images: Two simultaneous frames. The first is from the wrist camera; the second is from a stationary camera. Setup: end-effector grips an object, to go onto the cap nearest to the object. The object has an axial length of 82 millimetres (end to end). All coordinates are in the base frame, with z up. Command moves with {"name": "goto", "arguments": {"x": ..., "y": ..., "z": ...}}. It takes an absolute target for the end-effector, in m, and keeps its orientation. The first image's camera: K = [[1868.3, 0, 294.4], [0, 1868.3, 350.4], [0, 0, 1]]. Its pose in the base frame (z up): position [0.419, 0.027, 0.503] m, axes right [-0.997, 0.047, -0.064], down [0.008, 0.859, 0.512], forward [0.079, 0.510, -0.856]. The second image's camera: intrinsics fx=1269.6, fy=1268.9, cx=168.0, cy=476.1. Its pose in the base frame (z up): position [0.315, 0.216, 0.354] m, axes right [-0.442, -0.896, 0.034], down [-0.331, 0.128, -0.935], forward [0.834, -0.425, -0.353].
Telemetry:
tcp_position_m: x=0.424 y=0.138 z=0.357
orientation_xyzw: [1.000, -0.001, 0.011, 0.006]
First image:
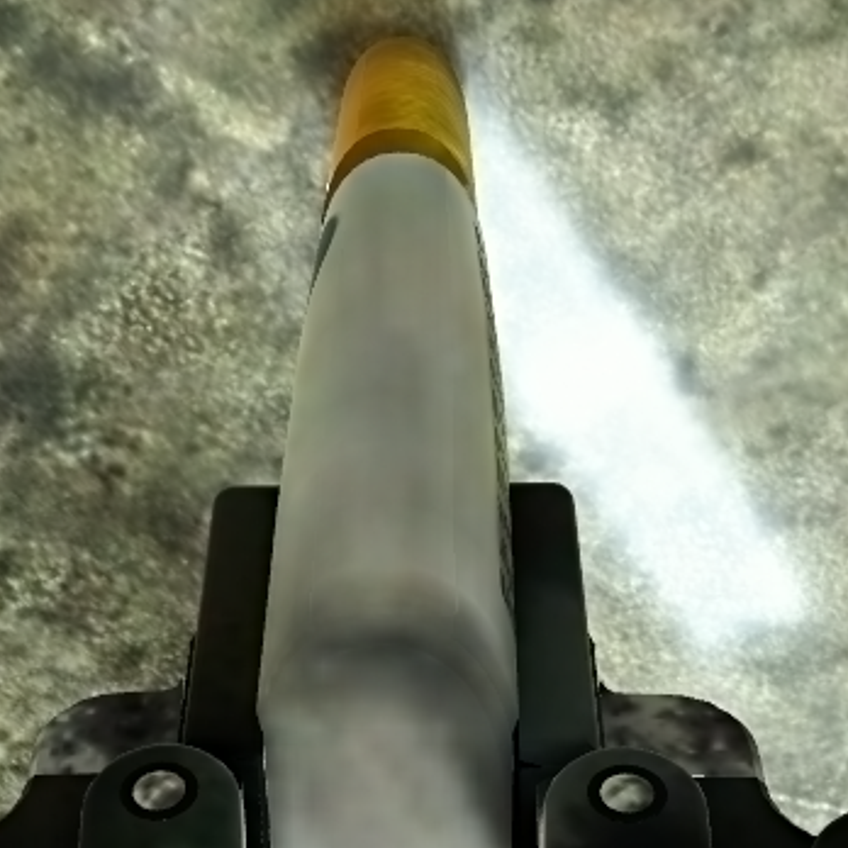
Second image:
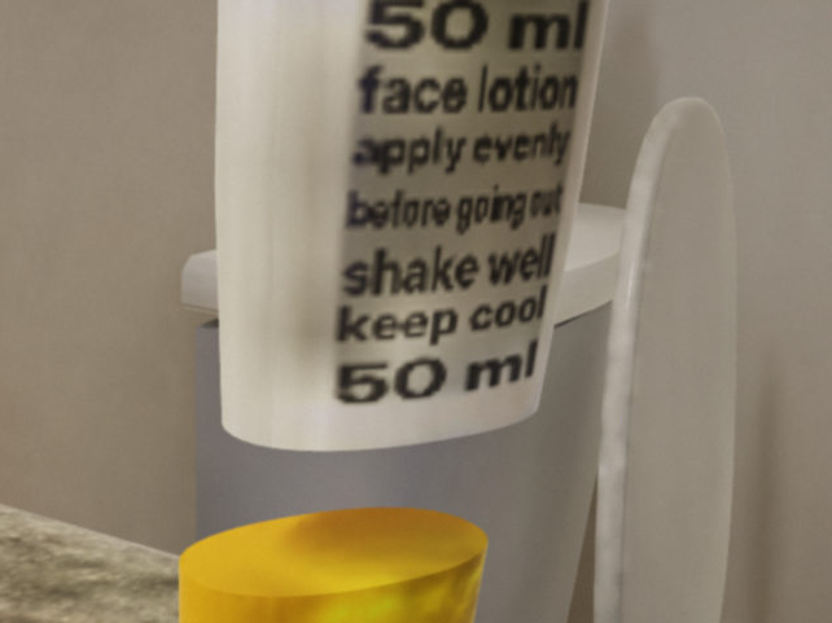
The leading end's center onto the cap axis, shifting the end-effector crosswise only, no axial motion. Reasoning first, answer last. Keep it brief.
Now at x=0.424 y=0.138 z=0.357
Move by x=0.001 y=0.004 z=0.000
x: 0.424 + 0.001 = 0.425
y: 0.138 + 0.004 = 0.142
z: 0.357 + 0.000 = 0.357
Answer: {"name": "goto", "arguments": {"x": 0.425, "y": 0.142, "z": 0.357}}
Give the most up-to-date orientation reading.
[1.000, -0.001, 0.011, 0.006]
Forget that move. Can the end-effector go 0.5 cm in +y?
{"name": "goto", "arguments": {"x": 0.424, "y": 0.143, "z": 0.357}}
